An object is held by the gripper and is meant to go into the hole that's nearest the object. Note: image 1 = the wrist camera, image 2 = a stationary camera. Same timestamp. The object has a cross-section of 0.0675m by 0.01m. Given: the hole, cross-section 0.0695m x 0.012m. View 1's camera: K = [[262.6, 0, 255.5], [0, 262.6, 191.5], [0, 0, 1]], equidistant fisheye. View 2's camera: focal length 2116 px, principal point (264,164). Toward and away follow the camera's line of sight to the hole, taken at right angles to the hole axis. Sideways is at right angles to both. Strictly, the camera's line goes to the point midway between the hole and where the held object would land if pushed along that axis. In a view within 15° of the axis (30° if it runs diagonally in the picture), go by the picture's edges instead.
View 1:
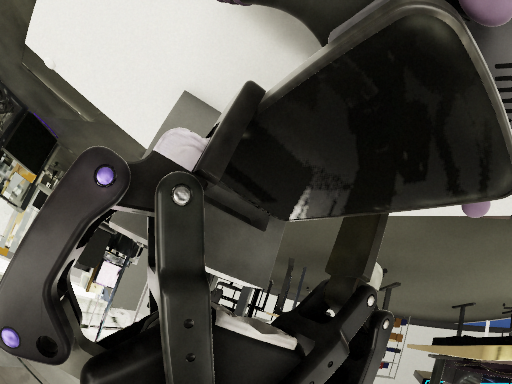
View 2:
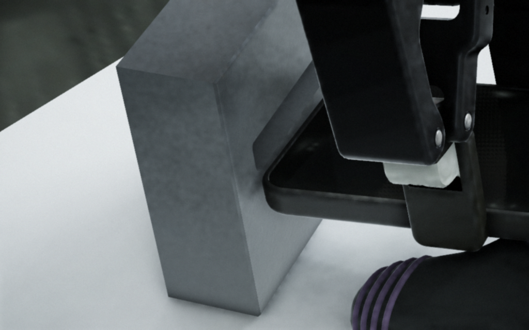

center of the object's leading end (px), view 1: (242,188)
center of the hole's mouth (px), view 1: (220,198)
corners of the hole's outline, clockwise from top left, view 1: (172,160), (270,215), (265,232), (162,178)
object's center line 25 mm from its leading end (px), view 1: (263,181)
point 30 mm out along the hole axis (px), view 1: (246,186)
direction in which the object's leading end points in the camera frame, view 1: [-0.48, 0.13, 0.87]
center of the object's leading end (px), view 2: (299,140)
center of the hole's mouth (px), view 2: (302,92)
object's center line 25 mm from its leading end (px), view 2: (372,147)
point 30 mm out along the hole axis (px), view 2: (390,107)
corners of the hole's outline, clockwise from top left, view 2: (344,14), (348,44), (257,175), (251,145)
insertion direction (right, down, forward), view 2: [-0.89, -0.17, 0.41]
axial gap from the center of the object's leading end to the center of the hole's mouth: 1.9 mm
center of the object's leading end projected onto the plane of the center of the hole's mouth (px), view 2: (294,139)
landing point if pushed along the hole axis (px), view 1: (240,189)
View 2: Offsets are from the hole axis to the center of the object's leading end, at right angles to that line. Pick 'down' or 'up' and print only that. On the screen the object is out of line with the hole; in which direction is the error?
down
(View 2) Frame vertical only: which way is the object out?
Toward the bottom
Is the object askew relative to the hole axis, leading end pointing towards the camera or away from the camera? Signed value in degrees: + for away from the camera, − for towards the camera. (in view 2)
3.2
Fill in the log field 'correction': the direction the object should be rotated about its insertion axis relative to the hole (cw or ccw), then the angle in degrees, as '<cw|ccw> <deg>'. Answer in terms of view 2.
ccw 4.3
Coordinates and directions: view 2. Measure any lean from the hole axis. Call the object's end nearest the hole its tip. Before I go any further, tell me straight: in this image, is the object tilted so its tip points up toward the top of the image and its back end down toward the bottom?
No
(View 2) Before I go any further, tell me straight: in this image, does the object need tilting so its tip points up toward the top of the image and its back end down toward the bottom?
Yes
